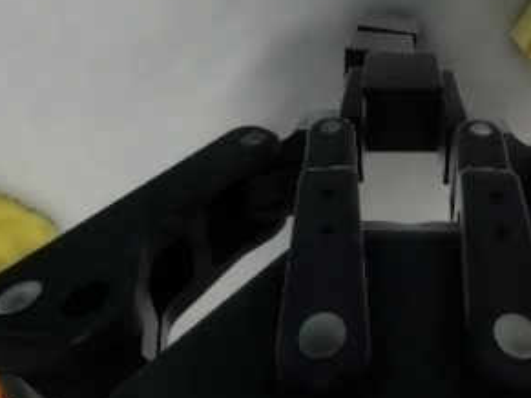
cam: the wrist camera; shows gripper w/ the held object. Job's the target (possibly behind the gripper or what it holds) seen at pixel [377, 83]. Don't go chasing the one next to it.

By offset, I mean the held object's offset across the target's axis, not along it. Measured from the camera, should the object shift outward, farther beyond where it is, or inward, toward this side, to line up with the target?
Outward

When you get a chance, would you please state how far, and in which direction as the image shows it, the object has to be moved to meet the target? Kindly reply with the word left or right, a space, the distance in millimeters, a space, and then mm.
left 8.9 mm

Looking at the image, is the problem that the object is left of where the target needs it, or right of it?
It's right of it.

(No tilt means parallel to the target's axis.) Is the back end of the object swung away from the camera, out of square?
Yes

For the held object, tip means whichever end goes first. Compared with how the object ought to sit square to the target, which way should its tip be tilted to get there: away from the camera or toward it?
Away from the camera

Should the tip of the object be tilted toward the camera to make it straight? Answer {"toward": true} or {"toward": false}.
{"toward": false}

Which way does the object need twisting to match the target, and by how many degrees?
Clockwise, 3.8°

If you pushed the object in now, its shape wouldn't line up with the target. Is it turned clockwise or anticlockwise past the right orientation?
It's turned anticlockwise past it.
